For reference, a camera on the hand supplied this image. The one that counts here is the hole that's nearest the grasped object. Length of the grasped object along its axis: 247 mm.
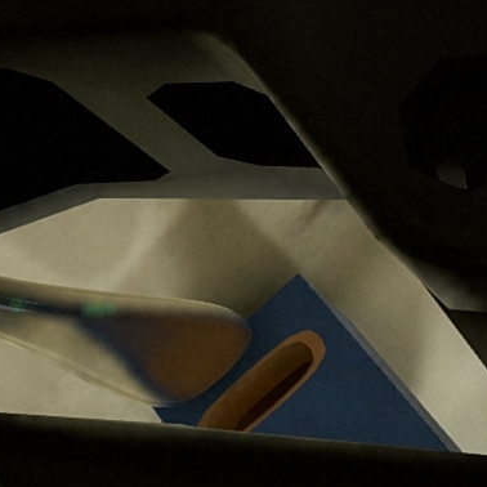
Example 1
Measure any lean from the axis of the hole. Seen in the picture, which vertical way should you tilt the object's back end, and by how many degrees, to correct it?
Up, 8°
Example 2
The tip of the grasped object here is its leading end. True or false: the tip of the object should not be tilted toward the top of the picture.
True
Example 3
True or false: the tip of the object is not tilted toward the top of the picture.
False
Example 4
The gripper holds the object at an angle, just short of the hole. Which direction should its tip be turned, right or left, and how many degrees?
Left, 2 degrees
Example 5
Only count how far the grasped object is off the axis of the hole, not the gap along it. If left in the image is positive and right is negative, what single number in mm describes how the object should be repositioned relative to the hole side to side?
-6.8 mm
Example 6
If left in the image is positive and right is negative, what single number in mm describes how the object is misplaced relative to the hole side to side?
+6.8 mm
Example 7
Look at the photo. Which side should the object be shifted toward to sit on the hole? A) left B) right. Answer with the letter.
B
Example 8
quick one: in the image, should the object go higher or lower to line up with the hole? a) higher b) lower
b
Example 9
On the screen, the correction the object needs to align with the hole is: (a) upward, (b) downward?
(b) downward
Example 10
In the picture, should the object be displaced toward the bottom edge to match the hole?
Yes
